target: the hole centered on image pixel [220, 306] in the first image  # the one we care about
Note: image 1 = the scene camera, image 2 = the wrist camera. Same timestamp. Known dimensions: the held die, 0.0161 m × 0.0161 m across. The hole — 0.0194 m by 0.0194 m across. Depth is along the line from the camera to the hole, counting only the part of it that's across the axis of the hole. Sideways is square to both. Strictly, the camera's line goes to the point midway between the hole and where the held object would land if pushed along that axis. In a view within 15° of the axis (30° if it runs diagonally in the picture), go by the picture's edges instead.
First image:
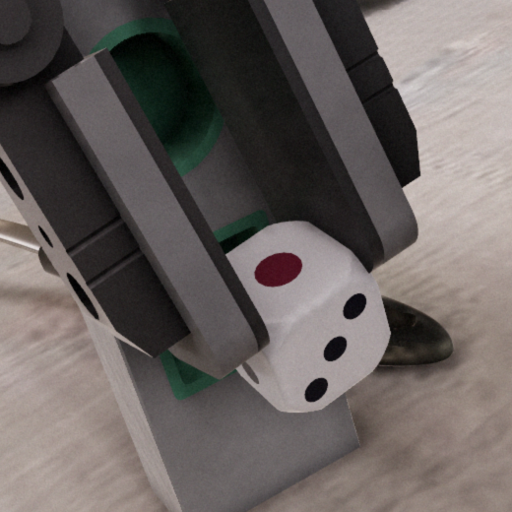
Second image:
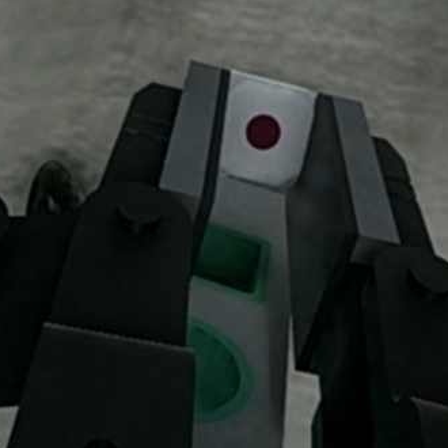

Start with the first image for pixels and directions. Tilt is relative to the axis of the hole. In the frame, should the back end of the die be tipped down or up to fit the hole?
up

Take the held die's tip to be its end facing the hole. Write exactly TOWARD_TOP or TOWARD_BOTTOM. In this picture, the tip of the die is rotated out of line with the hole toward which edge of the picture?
TOWARD_TOP

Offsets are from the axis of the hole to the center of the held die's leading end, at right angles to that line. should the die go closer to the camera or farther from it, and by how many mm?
farther from the camera, 11 mm

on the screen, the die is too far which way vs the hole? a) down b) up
b

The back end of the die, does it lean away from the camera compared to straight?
Yes

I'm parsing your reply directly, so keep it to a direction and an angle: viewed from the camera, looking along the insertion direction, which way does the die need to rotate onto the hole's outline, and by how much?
clockwise 8°

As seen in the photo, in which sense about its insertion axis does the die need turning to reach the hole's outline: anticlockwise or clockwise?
clockwise
